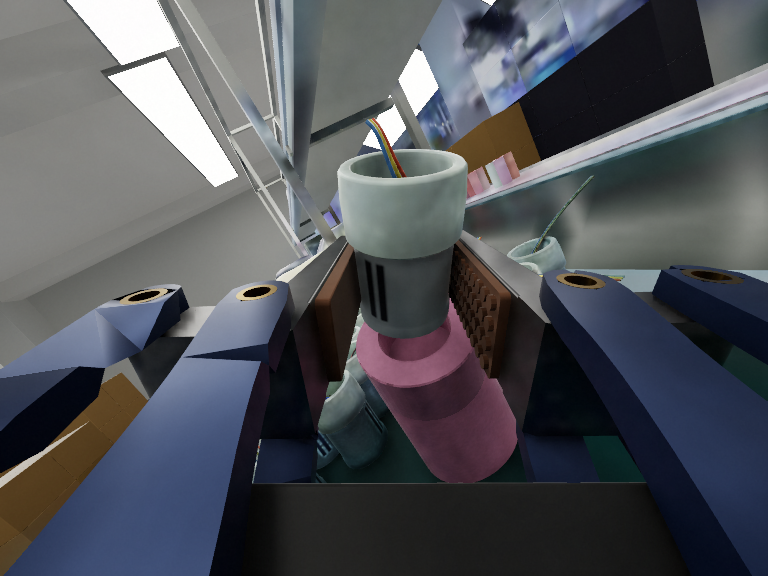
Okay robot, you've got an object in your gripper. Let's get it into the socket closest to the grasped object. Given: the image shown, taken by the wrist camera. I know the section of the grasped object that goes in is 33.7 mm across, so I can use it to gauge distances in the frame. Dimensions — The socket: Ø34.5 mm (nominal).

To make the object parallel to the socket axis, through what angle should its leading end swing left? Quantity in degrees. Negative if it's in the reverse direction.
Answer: -15

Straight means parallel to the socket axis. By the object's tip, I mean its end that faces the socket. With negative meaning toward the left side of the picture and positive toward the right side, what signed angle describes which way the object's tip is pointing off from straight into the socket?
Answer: -15°

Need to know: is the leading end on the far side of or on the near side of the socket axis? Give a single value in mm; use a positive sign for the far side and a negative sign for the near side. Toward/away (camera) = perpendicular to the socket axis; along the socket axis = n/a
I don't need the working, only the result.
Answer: -8

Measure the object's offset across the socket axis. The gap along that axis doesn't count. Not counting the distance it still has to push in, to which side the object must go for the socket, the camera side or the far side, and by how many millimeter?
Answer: To the far side, 8 mm.
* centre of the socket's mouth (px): [413, 329]
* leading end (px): [404, 306]
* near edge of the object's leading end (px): [416, 338]
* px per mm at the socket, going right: 2.2
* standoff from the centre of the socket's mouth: 22 mm
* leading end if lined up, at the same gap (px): [399, 295]
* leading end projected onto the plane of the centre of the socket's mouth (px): [418, 341]
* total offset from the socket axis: 8 mm
